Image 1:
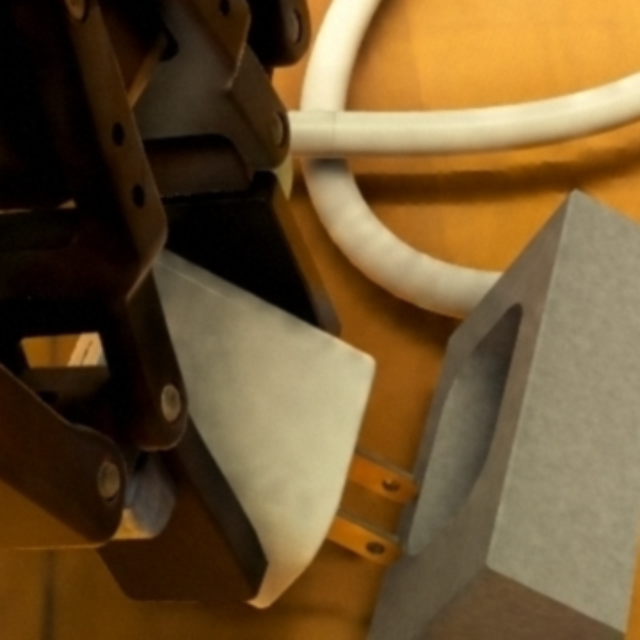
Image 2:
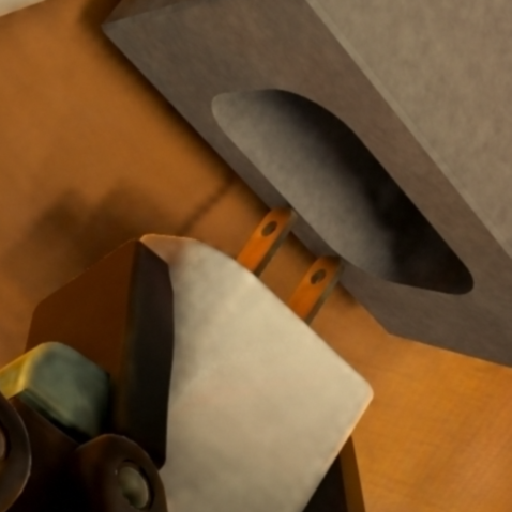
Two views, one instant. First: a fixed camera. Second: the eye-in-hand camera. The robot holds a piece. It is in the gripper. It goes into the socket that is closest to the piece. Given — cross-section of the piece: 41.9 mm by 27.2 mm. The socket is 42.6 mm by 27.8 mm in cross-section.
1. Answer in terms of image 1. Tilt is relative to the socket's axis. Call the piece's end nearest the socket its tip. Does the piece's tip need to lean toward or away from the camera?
It needs to lean toward the camera.

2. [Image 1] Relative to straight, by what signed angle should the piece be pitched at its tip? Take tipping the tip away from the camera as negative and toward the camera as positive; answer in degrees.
+3°

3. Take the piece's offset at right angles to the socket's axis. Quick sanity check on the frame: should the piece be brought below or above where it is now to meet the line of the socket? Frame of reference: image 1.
Above

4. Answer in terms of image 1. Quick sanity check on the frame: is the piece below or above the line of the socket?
Below

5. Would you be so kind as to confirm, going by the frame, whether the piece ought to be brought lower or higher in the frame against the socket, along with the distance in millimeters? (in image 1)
Higher, 17.9 mm

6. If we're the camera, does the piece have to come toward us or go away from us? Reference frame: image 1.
toward us
